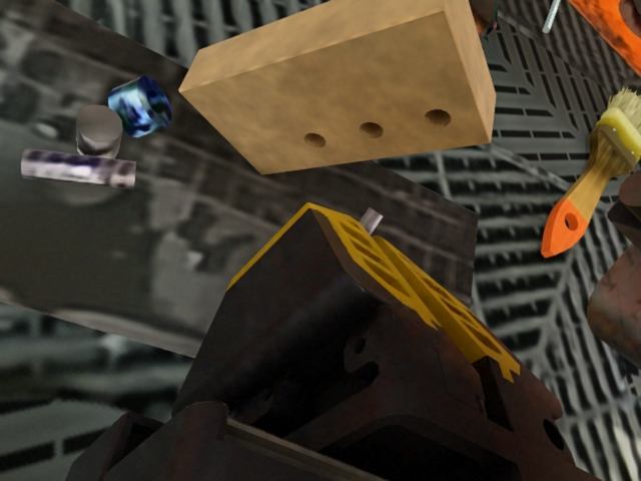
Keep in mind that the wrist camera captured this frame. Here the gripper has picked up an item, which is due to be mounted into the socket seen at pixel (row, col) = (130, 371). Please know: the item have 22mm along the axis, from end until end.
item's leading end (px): (376, 211)
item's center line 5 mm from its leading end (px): (367, 225)
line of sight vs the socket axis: 51 deg
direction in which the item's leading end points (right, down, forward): [0.56, -0.83, -0.08]
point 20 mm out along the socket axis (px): (357, 182)
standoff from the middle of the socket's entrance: 23.6 mm
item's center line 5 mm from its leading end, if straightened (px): (373, 225)
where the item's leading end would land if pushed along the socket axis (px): (389, 151)
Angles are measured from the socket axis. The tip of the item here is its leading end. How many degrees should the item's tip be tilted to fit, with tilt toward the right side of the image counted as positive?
-21°
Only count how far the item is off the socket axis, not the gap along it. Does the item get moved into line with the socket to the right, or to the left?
left
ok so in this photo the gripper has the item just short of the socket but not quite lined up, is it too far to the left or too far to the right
too far to the right
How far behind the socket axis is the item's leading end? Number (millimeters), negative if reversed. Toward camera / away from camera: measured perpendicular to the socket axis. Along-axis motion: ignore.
8.4
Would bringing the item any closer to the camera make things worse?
No
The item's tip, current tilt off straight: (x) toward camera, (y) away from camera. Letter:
x
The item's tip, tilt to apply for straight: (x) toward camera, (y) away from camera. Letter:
y
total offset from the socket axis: 11.2 mm
